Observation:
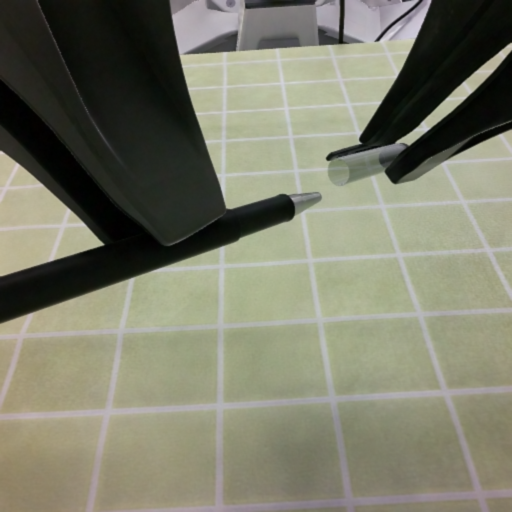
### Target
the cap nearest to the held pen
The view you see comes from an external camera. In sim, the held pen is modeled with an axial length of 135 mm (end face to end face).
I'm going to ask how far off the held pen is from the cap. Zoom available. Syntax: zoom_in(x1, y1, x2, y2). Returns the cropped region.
zoom_in(270, 90, 430, 250)
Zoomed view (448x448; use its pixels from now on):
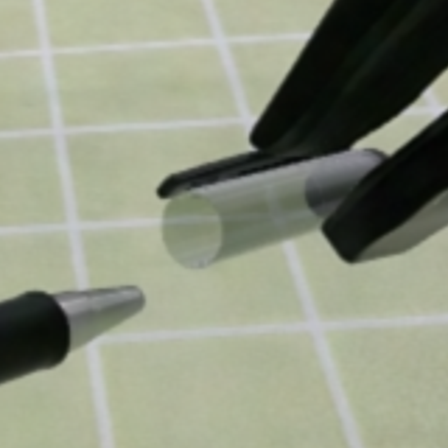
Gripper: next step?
Shift the held pen 6 mm up in the image and 5 mm farther from the camera. Then guide it straight in.
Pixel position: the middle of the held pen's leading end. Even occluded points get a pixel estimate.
(135, 298)
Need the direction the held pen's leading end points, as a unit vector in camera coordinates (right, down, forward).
[0.73, -0.29, 0.62]
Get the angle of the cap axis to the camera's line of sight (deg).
38
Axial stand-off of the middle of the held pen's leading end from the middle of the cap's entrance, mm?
19 mm
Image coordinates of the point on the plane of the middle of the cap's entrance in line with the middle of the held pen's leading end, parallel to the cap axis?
(233, 267)
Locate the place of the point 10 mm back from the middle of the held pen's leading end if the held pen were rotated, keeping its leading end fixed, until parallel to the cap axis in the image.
(76, 317)
